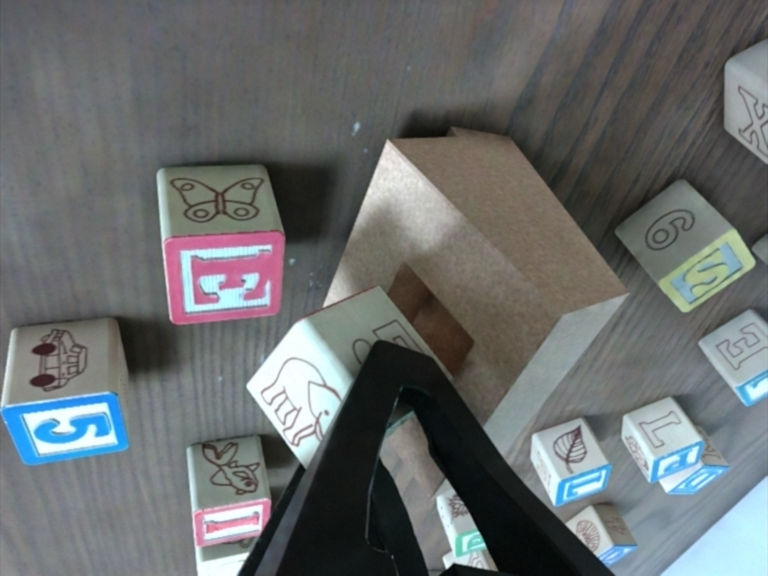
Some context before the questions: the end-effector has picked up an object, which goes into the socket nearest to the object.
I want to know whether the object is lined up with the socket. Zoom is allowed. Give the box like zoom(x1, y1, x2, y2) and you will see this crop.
zoom(190, 210, 530, 550)
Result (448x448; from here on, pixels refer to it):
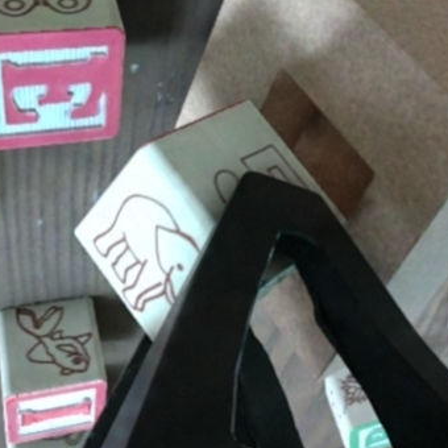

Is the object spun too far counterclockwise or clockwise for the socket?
Clockwise

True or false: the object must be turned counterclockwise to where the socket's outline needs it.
True

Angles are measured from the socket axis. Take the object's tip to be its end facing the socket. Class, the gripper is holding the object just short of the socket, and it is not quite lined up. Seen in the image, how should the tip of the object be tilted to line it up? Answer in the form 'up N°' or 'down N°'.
down 9°

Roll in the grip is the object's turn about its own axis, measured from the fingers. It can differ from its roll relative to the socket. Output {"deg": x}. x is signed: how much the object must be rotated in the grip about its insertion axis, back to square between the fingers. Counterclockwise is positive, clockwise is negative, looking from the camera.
{"deg": 7}

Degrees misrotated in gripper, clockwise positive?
+7°

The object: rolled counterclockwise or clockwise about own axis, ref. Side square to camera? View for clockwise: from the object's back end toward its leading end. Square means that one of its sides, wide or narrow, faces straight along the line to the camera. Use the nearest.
counterclockwise

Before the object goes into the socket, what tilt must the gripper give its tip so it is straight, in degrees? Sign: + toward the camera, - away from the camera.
+12°

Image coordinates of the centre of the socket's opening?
(297, 170)

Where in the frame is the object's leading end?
(258, 198)

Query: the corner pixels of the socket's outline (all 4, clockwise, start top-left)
(281, 64), (376, 173), (313, 274), (233, 168)

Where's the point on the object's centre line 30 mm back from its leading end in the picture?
(155, 260)

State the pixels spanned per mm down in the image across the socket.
4.9

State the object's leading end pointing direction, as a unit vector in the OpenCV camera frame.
[0.58, -0.26, 0.77]

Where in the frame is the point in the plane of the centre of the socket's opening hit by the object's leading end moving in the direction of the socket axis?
(300, 185)

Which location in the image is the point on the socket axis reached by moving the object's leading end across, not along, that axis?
(254, 183)
